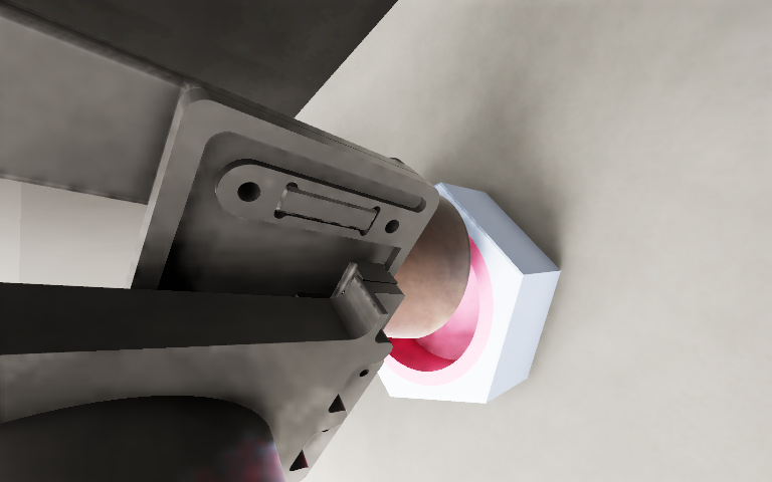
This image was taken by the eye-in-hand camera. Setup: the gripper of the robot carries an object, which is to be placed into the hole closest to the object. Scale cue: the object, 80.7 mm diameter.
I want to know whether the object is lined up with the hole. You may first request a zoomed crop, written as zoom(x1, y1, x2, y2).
zoom(300, 0, 730, 430)
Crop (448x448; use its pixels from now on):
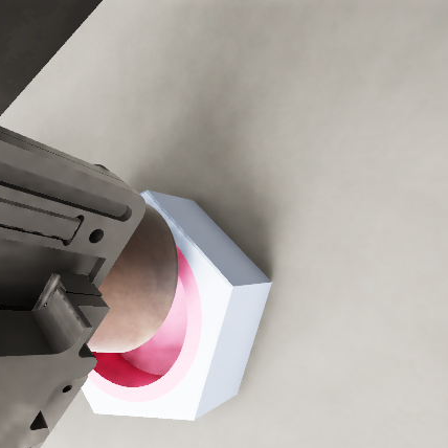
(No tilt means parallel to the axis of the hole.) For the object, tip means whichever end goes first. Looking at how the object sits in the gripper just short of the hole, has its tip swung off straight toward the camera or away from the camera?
Its tip has swung 4° toward the camera.
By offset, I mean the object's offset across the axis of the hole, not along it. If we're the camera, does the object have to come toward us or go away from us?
away from us
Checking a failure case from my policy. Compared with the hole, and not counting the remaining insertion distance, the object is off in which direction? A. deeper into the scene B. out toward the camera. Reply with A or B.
B
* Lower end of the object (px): [116, 273]
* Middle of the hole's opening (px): [118, 308]
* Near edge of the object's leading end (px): [180, 264]
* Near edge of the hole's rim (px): [186, 304]
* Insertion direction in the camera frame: [0.70, 0.02, 0.71]
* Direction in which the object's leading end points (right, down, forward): [0.76, 0.16, 0.63]
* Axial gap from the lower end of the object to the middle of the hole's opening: 9.1 mm
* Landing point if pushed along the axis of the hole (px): [127, 273]
